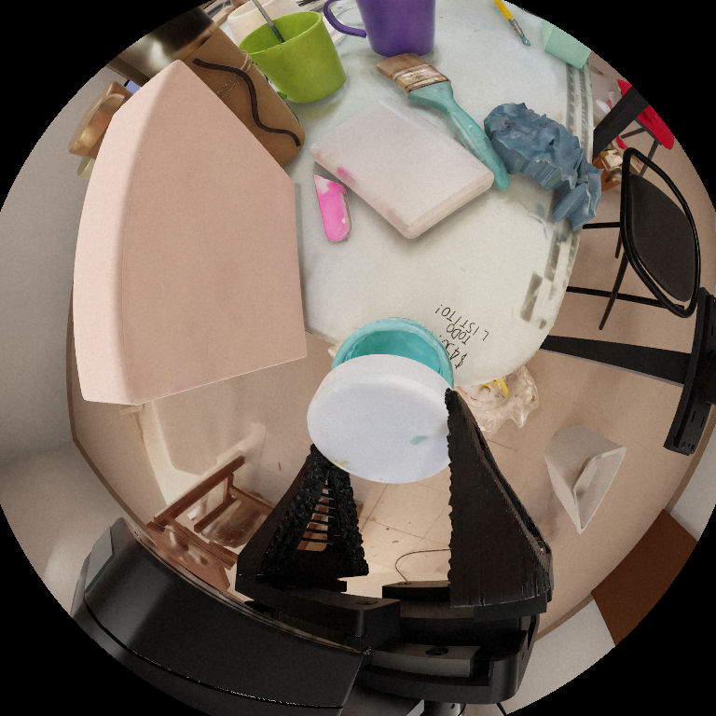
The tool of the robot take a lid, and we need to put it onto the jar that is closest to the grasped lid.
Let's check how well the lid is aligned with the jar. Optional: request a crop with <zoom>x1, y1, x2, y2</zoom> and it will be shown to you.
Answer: <zoom>200, 250, 480, 530</zoom>
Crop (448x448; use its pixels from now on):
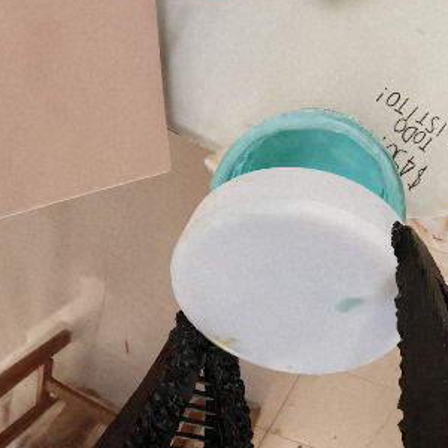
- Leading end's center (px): (298, 267)
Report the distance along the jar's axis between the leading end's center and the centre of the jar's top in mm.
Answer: Unclear when looking along the axis: roughly 10 to 25 mm. A look from the side would settle it.
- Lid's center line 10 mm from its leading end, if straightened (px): (294, 279)
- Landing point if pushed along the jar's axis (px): (303, 250)
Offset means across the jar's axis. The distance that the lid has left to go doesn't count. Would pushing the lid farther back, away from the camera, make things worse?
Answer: Yes
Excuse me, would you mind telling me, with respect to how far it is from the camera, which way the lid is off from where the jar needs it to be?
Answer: Too far from the camera
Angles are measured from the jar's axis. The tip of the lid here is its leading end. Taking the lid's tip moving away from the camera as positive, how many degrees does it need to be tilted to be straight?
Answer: 24.3°
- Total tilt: 24.6 degrees
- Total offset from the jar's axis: 11.7 mm
